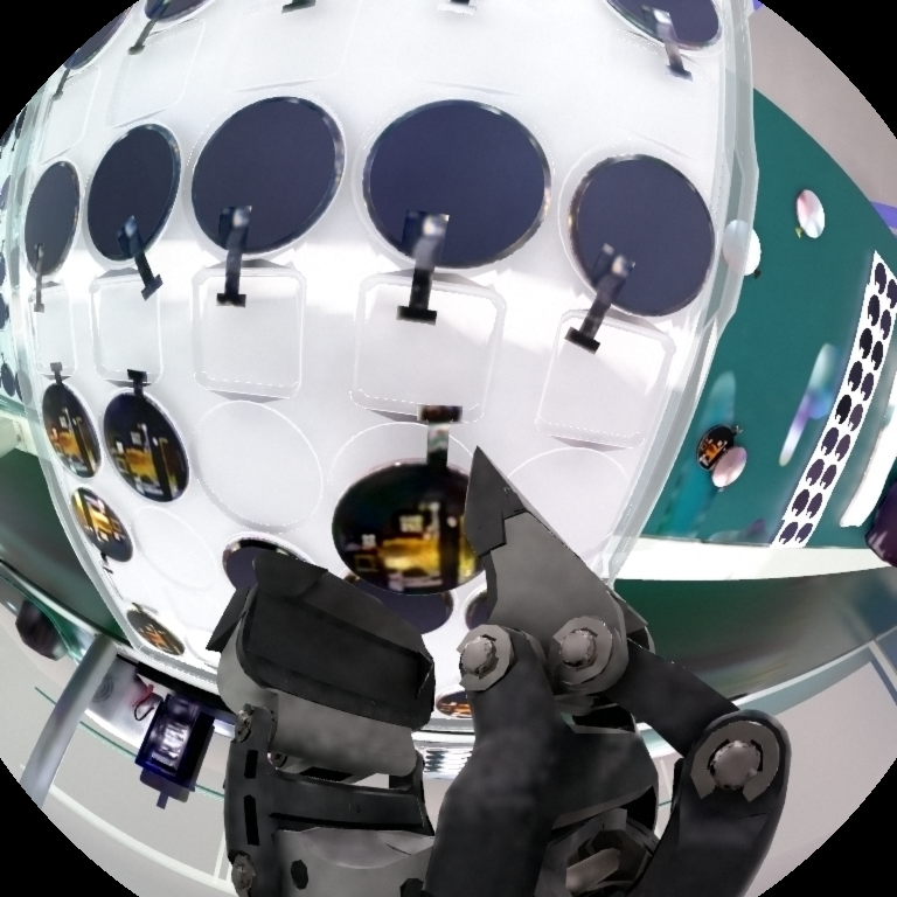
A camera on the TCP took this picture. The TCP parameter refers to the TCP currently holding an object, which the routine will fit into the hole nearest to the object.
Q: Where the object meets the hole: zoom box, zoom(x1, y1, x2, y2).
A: zoom(250, 320, 610, 680)
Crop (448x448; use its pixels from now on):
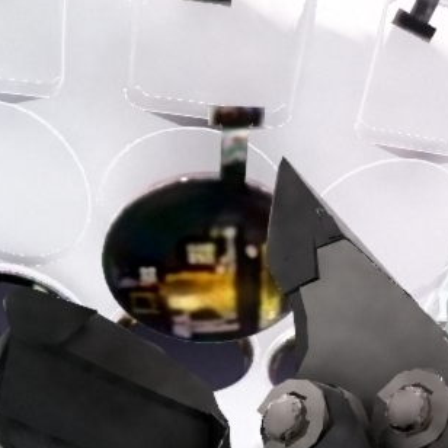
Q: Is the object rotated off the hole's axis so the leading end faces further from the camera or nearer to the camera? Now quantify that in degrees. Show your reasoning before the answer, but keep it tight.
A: Leading end at (208, 263)
10 mm back along its center line: (208, 294)
If it were straight, that would be at (205, 295)
The difference has a component of 1.0 px nearer to the camera
At about 3.56 px/mm, that's 1.0 / 3.56 = 0.3 mm
Its rear end leans asin(0.3 / 10) = 2° that way, so its leading end points further from the camera
So: 2° further
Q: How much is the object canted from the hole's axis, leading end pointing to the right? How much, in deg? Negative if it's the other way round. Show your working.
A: Leading end at (208, 263)
10 mm back along its center line: (208, 294)
If it were straight, that would be at (205, 295)
The difference has a component of 3.5 px to the right
At about 5.03 px/mm, that's 3.5 / 5.03 = 0.7 mm
Its rear end leans asin(0.7 / 10) = 4° that way, so its leading end points to the left
So: -4
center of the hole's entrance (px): (193, 221)
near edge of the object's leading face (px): (222, 170)
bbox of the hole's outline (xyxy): [97, 130, 293, 293]
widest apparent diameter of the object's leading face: 210 px
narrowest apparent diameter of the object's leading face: 164 px
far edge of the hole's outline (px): (185, 293)
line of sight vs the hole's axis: 35°
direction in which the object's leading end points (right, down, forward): [-0.07, -0.44, 0.89]
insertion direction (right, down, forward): [0.00, -0.46, 0.89]
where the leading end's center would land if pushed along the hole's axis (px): (212, 221)
